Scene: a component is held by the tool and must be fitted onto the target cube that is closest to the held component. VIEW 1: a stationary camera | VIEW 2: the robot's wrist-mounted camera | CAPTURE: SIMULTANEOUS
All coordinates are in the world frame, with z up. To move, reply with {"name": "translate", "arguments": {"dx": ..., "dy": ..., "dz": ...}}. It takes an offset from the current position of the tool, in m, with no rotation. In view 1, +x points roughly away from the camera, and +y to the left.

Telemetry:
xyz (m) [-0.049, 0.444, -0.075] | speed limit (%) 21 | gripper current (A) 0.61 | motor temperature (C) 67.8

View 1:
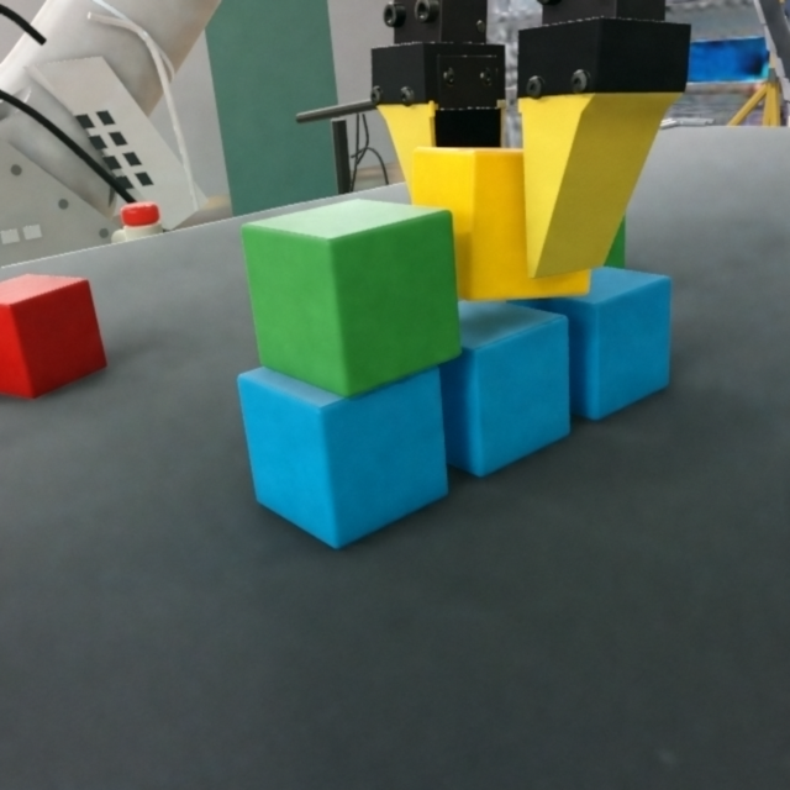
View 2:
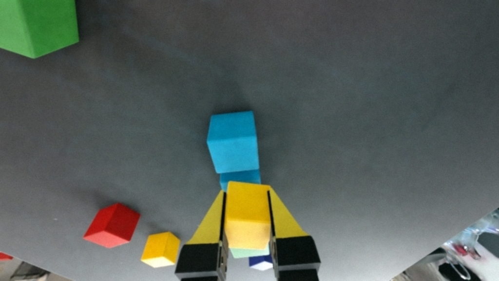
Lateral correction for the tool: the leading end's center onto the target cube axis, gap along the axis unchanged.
{"name": "translate", "arguments": {"dx": 0.000, "dy": 0.005, "dz": 0.000}}
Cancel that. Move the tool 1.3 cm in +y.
{"name": "translate", "arguments": {"dx": 0.000, "dy": 0.013, "dz": 0.000}}
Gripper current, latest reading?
0.61 A
